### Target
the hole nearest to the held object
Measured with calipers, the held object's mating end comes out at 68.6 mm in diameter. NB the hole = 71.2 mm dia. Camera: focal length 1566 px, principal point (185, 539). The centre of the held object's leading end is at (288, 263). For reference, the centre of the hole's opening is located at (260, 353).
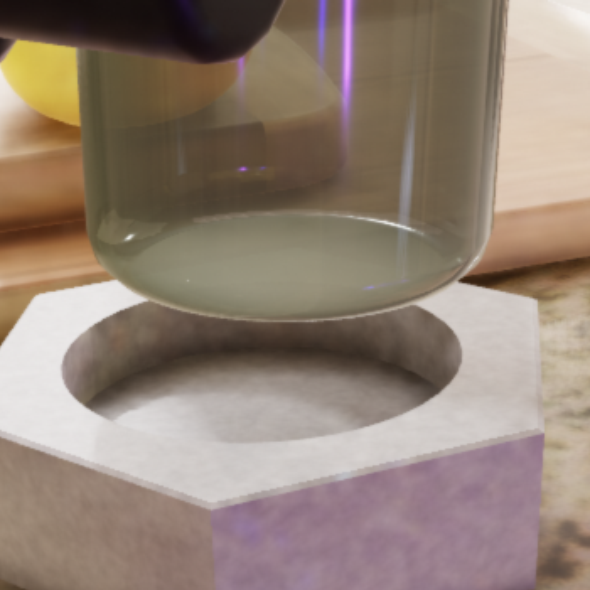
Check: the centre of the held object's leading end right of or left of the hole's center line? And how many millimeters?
right, 5.4 mm
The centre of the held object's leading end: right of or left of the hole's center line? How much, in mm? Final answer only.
right, 5.4 mm
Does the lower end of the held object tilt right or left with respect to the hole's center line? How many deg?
left, 2 deg
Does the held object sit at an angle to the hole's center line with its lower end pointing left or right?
left
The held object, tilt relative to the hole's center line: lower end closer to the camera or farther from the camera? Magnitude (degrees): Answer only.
closer, 1 deg
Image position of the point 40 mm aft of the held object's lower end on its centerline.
(289, 24)
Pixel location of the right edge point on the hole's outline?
(461, 345)
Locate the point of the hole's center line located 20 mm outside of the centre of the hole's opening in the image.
(255, 246)
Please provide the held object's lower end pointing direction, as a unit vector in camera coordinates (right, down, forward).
[0.03, 0.87, 0.48]
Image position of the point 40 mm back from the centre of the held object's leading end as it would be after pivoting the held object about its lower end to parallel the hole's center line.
(281, 25)
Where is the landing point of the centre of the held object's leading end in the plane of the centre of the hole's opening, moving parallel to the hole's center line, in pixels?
(290, 354)
